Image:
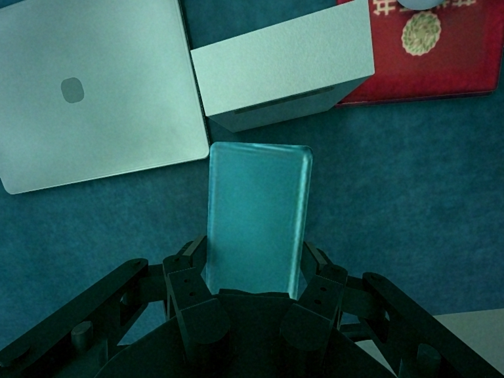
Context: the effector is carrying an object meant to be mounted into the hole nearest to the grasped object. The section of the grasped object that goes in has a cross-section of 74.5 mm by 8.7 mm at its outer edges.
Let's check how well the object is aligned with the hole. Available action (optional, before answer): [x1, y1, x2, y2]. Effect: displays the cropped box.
[50, 30, 330, 310]
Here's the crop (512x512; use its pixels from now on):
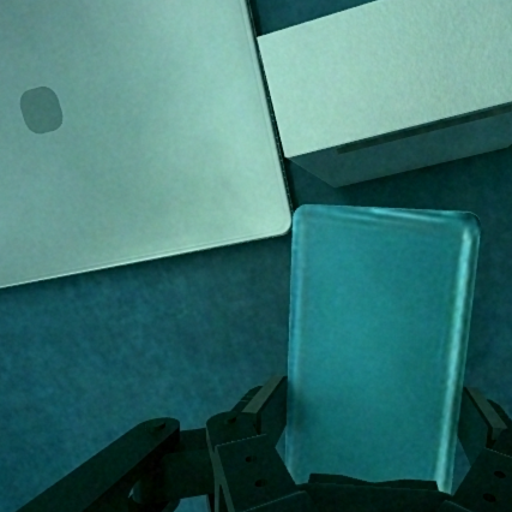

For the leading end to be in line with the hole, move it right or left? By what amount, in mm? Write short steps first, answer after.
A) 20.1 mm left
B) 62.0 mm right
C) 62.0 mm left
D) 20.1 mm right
Leading end at [385, 206], hole at [423, 130]
Gap along the axis ≈ 26.9 mm
Pushed straight in, it lands at [370, 134]
Its miss has a component of 52.6 px left
Scale that way ≈ 2.62 px/mm
Offset = 52.6 / 2.62 = 20.1 mm
=> D

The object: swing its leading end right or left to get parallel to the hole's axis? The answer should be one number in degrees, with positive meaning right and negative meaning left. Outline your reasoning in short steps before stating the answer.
Leading end at [385, 206]
50 mm back along its center line: [380, 331]
If it were straight, that would be at [408, 329]
The difference has a component of 27.9 px left
At about 2.41 px/mm, that's 27.9 / 2.41 = 11.6 mm
Its rear end leans asin(11.6 / 50) = 13° that way, so its leading end points right
=> -13

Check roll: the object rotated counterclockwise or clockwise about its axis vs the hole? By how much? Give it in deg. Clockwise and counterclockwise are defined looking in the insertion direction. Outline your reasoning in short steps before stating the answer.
Across its leading end, its midline runs from [299, 204] to [471, 209]
Matched to the hole, that would run from [300, 204] to [473, 208]
So it's rolled about 5° clockwise
=> 5° clockwise

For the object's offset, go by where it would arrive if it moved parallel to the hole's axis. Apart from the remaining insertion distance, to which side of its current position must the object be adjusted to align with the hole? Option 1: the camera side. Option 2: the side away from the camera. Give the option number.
2

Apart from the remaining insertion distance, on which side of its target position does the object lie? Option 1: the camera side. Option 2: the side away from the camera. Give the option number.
1

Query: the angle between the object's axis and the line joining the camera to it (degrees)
86

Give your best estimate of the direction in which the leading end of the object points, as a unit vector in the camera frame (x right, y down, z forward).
[0.03, -0.99, -0.17]
